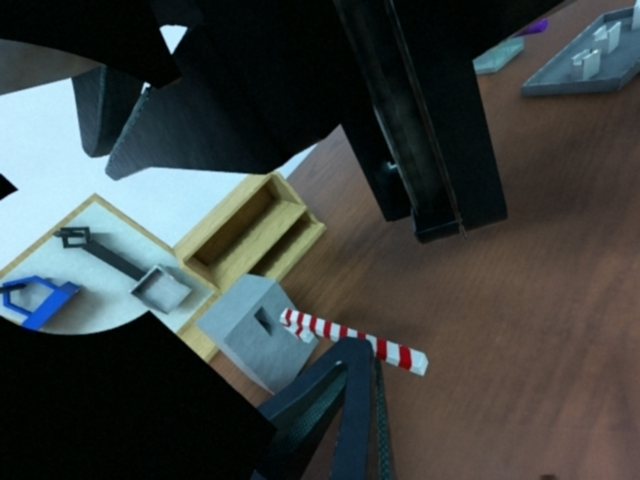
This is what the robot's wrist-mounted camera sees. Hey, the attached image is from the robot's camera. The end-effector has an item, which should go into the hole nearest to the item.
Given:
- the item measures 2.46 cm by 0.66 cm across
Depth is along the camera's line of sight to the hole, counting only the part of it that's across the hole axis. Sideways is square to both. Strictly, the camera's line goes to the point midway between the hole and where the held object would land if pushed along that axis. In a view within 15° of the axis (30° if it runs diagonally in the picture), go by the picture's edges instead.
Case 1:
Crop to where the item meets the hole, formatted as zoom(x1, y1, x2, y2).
zoom(210, 180, 470, 440)
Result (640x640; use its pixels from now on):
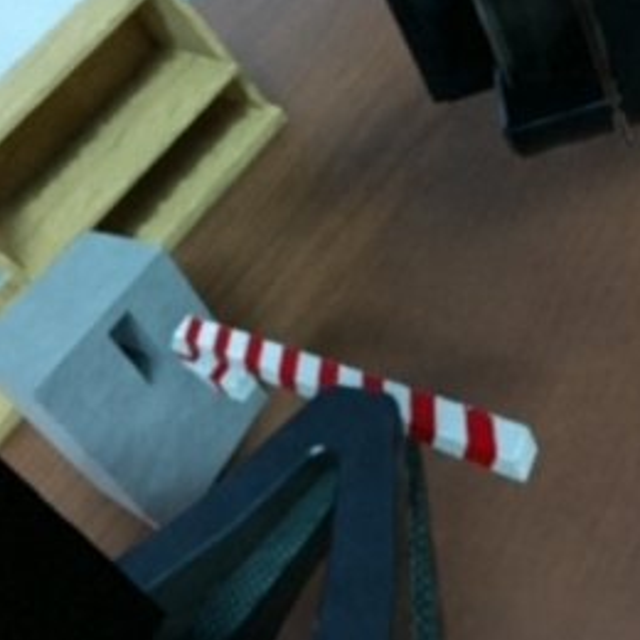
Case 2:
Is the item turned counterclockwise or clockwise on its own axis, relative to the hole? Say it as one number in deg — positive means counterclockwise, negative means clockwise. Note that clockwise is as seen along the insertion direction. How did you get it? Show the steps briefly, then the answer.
Across its leading end, its midline runs from [177, 355] to [192, 336]
Matched to the hole, that would run from [177, 355] to [192, 336]
So it's rolled about 0°
Answer: 0
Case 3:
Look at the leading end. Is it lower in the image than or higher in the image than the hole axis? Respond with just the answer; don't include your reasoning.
higher
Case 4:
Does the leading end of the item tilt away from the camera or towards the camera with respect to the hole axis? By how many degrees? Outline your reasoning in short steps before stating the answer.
If it were straight, the item would be seen about 42° from end-on
It's seen about 41° from end-on
Its tail end leans 42 - 41 = 1° towards the camera, so its leading end points away from the camera
Answer: 1 degree away
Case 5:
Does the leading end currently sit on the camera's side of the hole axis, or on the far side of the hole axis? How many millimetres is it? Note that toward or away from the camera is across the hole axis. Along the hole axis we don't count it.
12.2 mm to the camera's side
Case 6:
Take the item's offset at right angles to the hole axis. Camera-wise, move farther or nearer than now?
Farther
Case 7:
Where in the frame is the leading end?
[184, 346]
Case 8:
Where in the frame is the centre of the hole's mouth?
[140, 349]
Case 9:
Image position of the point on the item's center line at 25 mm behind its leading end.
[246, 370]
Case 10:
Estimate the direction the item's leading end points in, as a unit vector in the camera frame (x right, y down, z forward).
[-0.71, -0.02, 0.70]
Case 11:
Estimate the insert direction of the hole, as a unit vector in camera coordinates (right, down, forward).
[-0.73, -0.01, 0.69]
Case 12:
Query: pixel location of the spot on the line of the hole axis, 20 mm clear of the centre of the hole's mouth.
[178, 364]
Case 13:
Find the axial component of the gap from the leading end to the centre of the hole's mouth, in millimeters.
33.0
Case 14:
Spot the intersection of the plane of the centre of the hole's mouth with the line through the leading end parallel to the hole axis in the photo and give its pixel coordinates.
[118, 322]
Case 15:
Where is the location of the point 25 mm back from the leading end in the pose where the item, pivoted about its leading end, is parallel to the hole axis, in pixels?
[247, 368]
